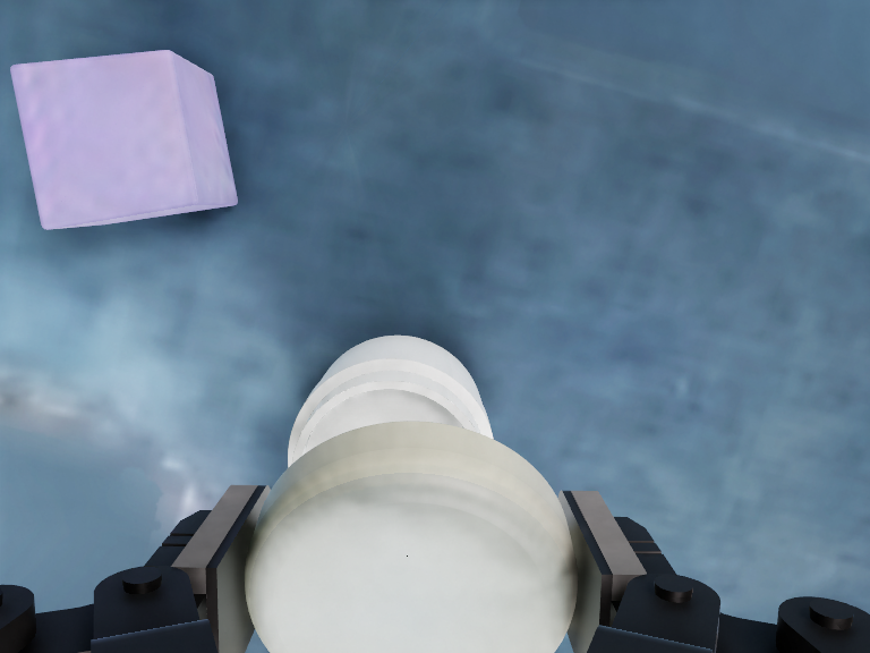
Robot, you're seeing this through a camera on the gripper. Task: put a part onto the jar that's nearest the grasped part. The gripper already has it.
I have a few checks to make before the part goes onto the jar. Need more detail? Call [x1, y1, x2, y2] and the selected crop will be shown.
[160, 173, 640, 653]
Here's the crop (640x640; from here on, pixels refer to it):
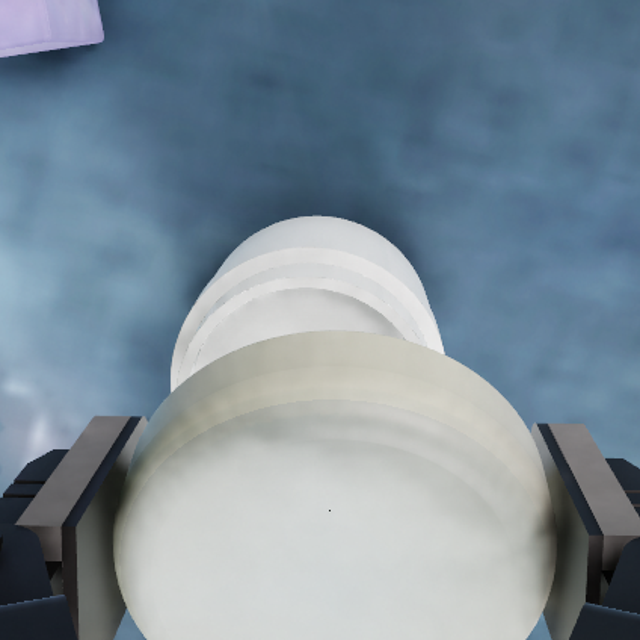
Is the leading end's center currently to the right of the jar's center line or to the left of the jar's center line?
Right
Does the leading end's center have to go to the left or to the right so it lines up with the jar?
Left
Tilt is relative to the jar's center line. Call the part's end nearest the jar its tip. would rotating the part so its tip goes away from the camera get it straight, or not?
yes
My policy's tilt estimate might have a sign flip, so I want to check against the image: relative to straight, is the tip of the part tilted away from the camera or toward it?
The tip is tilted toward the camera.
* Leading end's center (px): (337, 506)
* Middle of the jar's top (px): (306, 404)
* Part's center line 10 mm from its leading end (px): (335, 561)
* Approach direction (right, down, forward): [-0.01, -0.16, 0.99]
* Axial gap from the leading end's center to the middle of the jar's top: 38.5 mm
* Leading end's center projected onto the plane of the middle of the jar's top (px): (342, 405)
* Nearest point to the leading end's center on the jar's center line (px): (291, 504)
